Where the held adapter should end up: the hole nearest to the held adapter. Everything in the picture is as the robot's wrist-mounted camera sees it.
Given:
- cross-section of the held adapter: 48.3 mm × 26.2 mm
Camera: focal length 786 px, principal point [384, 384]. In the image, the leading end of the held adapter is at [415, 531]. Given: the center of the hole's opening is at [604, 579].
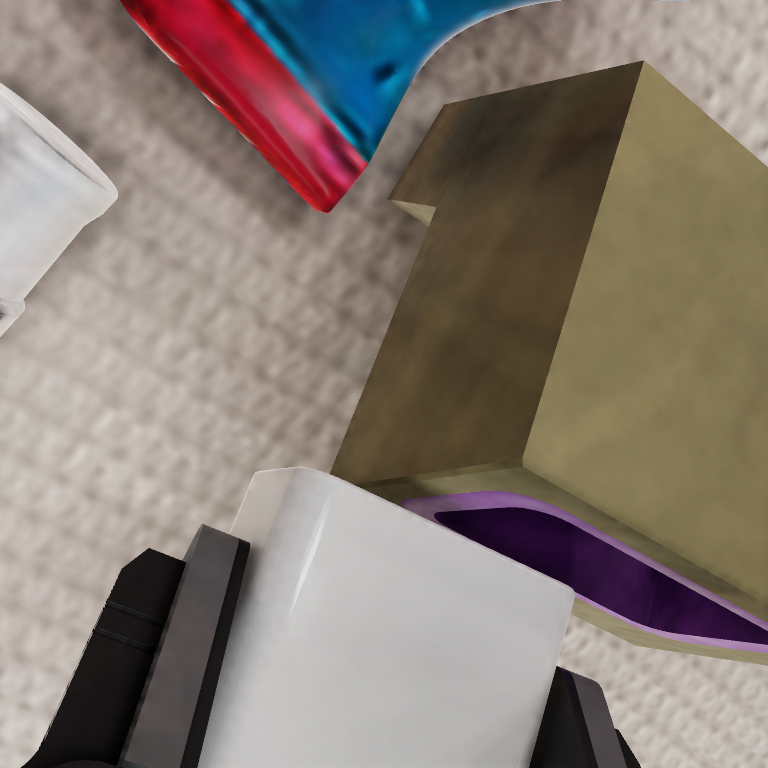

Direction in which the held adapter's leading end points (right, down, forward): [0.34, -0.89, 0.31]
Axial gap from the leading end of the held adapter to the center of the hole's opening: 3.0 mm
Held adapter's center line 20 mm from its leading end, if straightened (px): [369, 663]
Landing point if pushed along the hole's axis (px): [421, 512]

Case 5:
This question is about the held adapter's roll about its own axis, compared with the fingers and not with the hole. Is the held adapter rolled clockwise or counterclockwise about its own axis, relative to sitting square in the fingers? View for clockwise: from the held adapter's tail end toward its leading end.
Clockwise

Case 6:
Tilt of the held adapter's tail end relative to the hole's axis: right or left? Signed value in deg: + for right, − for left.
0

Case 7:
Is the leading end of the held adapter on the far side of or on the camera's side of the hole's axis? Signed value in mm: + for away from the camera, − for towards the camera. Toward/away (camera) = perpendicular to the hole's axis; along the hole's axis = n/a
-3.5

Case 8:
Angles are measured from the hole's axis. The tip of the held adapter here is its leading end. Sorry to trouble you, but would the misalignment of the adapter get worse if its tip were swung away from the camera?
No

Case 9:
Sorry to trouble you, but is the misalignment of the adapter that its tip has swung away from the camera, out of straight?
No

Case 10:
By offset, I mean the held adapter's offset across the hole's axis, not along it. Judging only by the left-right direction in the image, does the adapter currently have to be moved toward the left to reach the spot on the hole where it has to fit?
No
